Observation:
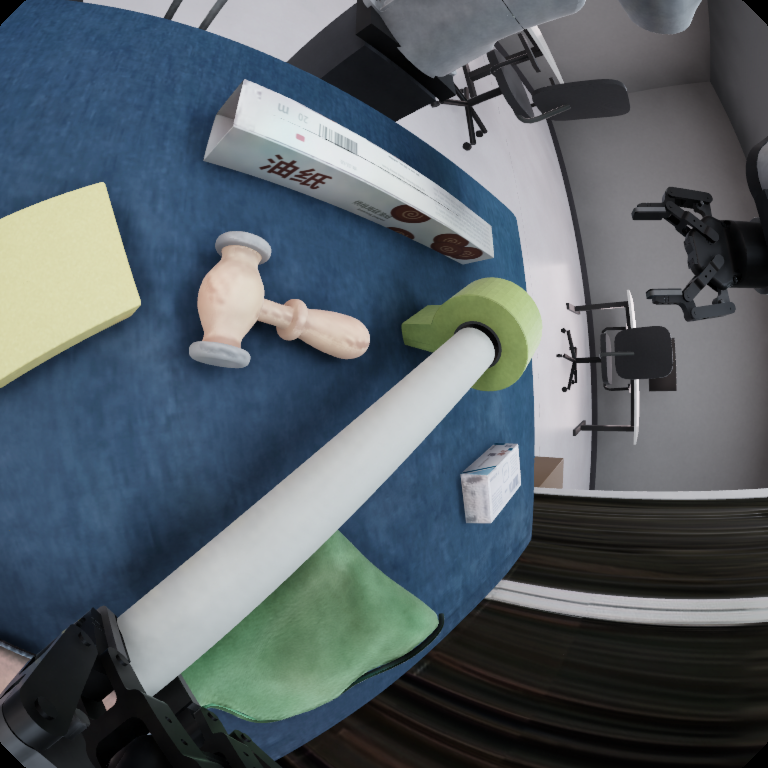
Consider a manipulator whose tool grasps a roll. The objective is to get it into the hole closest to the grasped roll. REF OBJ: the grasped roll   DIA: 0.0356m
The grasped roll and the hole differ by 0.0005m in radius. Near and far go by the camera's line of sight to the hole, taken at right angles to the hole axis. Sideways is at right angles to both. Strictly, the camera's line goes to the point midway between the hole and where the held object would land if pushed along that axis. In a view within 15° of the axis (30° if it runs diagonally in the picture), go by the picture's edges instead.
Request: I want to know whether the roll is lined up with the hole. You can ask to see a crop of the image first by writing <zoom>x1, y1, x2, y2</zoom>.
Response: <zoom>350, 310, 510, 470</zoom>
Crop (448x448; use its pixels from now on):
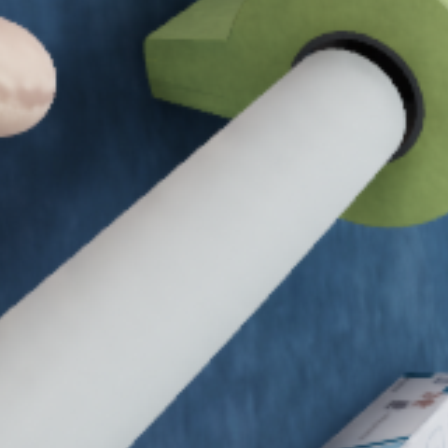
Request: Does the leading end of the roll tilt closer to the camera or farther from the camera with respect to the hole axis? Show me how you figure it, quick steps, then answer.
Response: If it were straight, the roll would be seen about 36° from end-on
It's seen about 38° from end-on
Its back end leans 38 - 36 = 2° farther from the camera, so its leading end points closer to the camera
=> Closer
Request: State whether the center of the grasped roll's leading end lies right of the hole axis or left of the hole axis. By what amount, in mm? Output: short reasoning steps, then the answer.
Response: Leading end at (346, 108), hole at (354, 100)
Gap along the axis ≈ 4.6 mm
Pushed straight in, it lands at (352, 101)
Its miss has a component of 0.6 px left
Scale that way ≈ 3.61 px/mm
Offset = 0.6 / 3.61 = 0.2 mm
=> 0.2 mm left
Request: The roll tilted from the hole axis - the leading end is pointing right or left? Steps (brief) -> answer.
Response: Leading end at (346, 108)
50 mm back along its center line: (254, 200)
If it were straight, that would be at (263, 199)
The difference has a component of 7.0 px left
At about 4.19 px/mm, that's 7.0 / 4.19 = 1.7 mm
Its back end leans asin(1.7 / 50) = 2° that way, so its leading end points right
=> Right
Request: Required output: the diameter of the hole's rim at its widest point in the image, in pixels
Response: 132
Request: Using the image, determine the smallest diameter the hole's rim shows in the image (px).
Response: 106
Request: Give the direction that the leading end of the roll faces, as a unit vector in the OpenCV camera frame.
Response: [0.61, -0.50, 0.61]
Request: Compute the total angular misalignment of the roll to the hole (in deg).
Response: 3
